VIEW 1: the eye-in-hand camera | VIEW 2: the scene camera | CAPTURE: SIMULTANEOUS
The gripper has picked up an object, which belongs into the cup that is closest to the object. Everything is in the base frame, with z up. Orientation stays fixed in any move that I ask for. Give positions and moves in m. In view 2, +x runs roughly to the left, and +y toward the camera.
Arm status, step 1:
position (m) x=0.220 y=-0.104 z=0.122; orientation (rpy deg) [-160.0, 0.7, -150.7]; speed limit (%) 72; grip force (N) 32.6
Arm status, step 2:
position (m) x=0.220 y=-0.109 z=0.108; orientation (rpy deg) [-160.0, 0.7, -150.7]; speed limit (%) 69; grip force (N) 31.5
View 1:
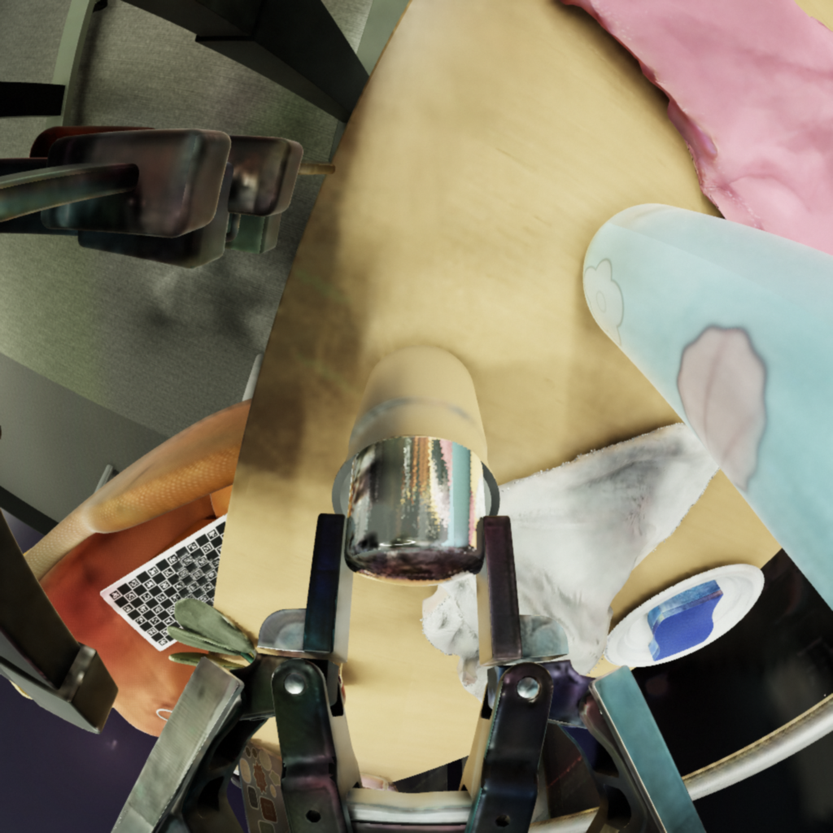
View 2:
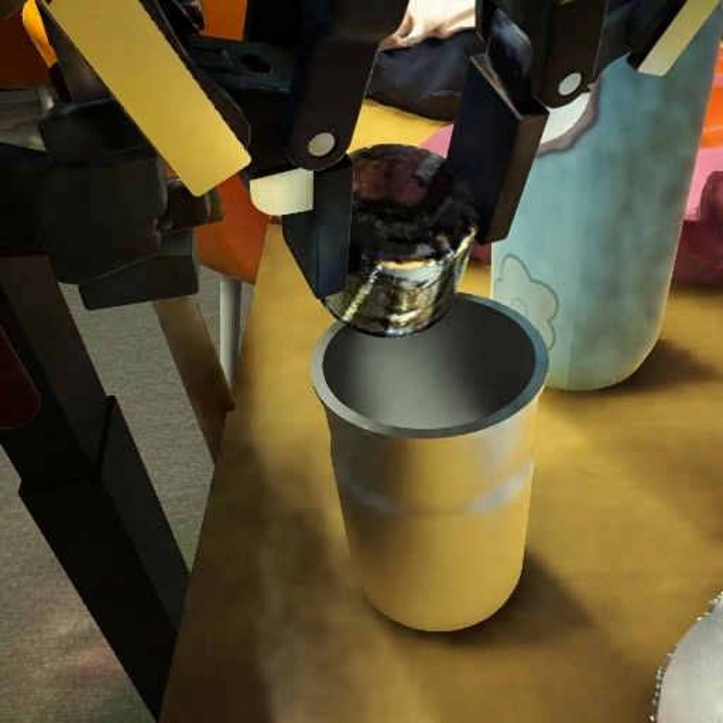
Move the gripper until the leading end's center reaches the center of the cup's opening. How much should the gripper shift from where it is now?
x=-0.011 y=0.021 z=-0.009

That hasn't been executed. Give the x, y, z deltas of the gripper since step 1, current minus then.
x=0.000 y=-0.005 z=-0.014

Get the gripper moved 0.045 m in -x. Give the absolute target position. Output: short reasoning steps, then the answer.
Now at x=0.220 y=-0.109 z=0.108
Move by x=-0.045 y=0.000 z=0.000
x: 0.220 - 0.045 = 0.175
y: -0.109 + 0.000 = -0.109
z: 0.108 + 0.000 = 0.108
Final answer: x=0.175 y=-0.109 z=0.108

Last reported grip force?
31.5 N
